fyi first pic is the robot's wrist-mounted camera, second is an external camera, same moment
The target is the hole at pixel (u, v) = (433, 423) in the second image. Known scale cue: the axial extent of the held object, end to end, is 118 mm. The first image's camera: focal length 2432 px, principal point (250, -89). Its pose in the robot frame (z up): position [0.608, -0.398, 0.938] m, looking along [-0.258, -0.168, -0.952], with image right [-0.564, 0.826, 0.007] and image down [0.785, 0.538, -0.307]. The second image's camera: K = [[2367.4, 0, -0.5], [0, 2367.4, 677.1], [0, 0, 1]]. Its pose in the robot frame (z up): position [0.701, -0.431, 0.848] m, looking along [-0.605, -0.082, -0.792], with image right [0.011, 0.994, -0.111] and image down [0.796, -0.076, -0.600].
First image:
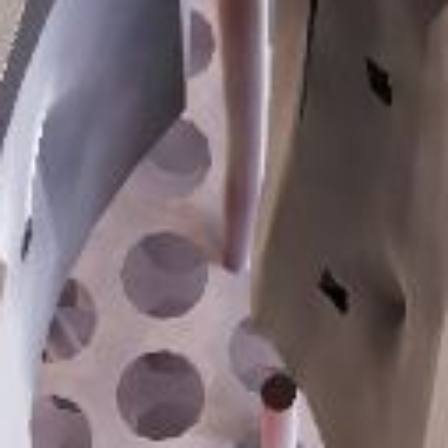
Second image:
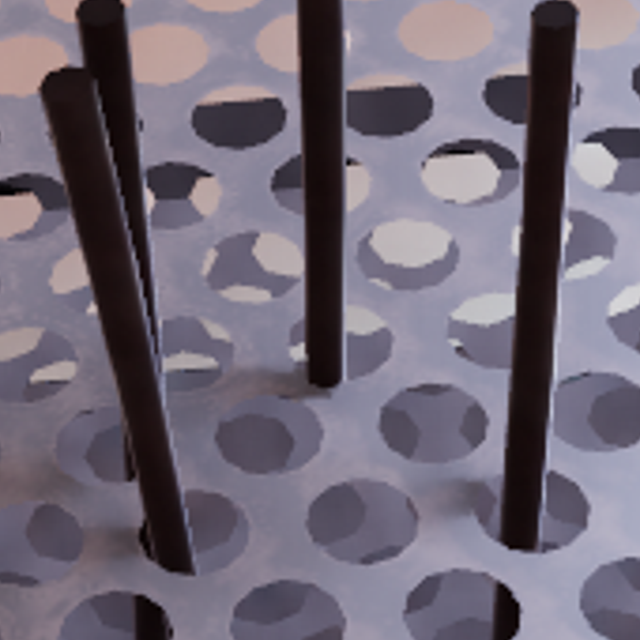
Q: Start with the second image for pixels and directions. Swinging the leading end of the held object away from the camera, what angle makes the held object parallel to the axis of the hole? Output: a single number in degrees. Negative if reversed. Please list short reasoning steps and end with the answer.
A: Leading end at (325, 375)
20 mm back along its center line: (311, 163)
If it were straight, that would be at (325, 169)
The difference has a component of 6.9 px away from the camera
At about 9.87 px/mm, that's 6.9 / 9.87 = 0.7 mm
Its top leans asin(0.7 / 20) = 2° that way, so its leading end points toward the camera
Answer: 2
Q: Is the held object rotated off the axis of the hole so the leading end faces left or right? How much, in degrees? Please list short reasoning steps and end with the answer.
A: Leading end at (325, 375)
20 mm back along its center line: (311, 163)
If it were straight, that would be at (325, 169)
The difference has a component of 14.7 px left
At about 14.79 px/mm, that's 14.7 / 14.79 = 1.0 mm
Its top leans asin(1.0 / 20) = 3° that way, so its leading end points right
Answer: Right, 3°
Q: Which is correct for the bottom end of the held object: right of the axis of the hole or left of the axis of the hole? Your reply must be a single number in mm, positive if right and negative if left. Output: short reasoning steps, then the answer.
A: Leading end at (325, 375), hole at (433, 423)
Gap along the axis ≈ 0.8 mm
Pushed straight in, it lands at (326, 383)
Its miss has a component of 108.0 px left
Scale that way ≈ 13.64 px/mm
Offset = 108.0 / 13.64 = 7.9 mm
Answer: -7.9
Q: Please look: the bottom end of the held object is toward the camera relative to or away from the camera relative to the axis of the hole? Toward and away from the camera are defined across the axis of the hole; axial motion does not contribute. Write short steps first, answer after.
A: Leading end at (325, 375), hole at (433, 423)
Gap along the axis ≈ 0.8 mm
Pushed straight in, it lands at (326, 383)
Its miss has a component of 39.7 px away from the camera
Scale that way ≈ 9.85 px/mm
Offset = 39.7 / 9.85 = 4.0 mm
Answer: Away
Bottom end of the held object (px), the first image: (236, 258)
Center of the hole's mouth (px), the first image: (272, 351)
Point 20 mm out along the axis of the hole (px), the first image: (276, 318)
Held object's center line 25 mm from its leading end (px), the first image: (232, 188)
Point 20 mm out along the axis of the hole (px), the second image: (443, 218)
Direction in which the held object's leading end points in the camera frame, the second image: [0.16, 0.63, 0.76]
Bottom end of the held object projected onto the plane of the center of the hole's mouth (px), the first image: (236, 260)
